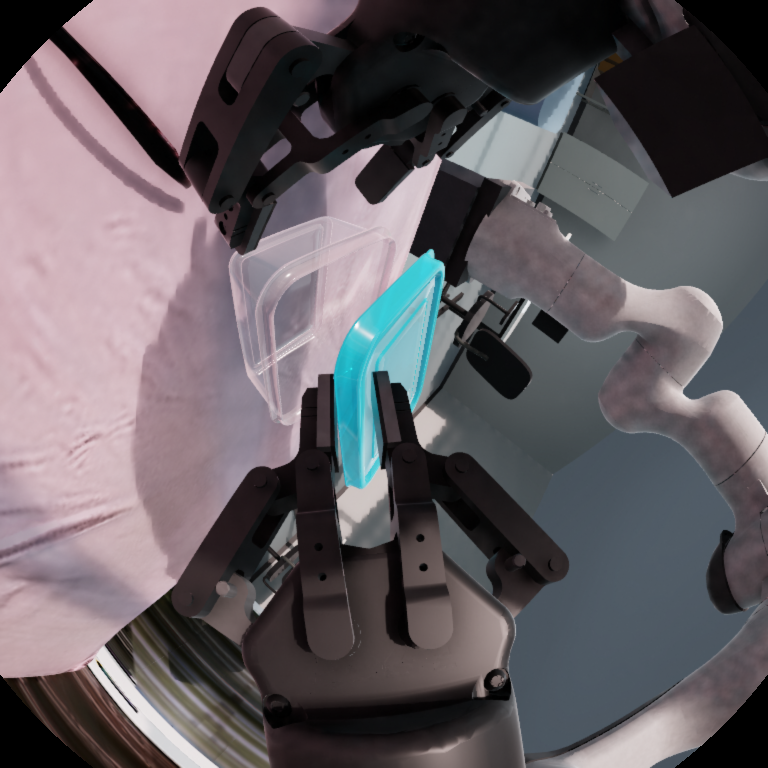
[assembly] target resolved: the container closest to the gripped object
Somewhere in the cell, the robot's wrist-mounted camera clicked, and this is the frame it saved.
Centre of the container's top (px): (334,340)
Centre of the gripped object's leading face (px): (387,380)
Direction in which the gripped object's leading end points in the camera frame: [-0.88, -0.38, 0.27]
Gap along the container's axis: 43.1 mm
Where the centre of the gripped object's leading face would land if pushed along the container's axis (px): (337,342)
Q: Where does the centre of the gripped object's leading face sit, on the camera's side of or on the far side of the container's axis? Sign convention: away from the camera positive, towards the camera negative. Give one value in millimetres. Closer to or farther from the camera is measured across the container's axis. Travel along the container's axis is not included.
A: 5.8
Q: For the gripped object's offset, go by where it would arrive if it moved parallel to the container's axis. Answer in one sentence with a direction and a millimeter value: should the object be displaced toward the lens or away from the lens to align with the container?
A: It should be displaced 5.8 mm toward the lens.
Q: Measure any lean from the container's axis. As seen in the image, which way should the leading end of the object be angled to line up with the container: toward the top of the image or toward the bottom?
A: top
